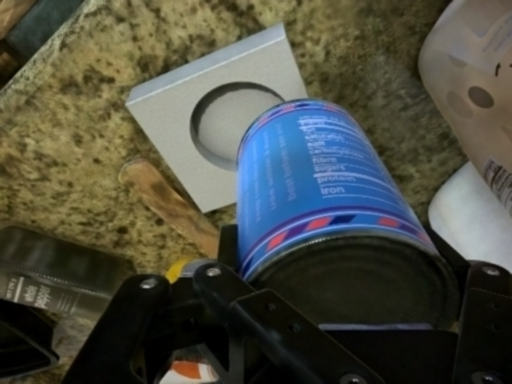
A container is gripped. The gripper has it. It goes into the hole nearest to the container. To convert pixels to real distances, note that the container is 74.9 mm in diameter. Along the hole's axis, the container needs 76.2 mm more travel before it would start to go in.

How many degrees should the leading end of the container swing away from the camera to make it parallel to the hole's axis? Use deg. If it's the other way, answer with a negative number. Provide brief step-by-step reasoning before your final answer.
If it were straight, the container would be seen about 37° from end-on
It's seen about 30° from end-on
Its tail end leans 37 - 30 = 7° towards the camera, so its leading end points away from the camera
Answer: -7
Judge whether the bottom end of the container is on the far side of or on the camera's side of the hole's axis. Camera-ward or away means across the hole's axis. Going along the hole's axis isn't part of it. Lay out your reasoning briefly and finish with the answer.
Leading end at (302, 161), hole at (242, 130)
Gap along the axis ≈ 76.2 mm
Pushed straight in, it lands at (290, 98)
Its miss has a component of 27.9 px towards the camera
Scale that way ≈ 1.2 px/mm
Offset = 27.9 / 1.2 = 23.2 mm
Answer: camera's side
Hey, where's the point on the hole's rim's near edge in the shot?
(235, 81)
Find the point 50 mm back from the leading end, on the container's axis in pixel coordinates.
(316, 213)
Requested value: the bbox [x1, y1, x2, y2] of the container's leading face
[236, 98, 368, 214]
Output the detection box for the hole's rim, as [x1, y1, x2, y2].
[189, 81, 294, 172]
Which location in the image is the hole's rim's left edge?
(190, 135)
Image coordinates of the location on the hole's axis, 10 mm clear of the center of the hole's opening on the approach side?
(242, 138)
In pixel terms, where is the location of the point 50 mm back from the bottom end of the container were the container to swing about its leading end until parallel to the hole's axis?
(314, 224)
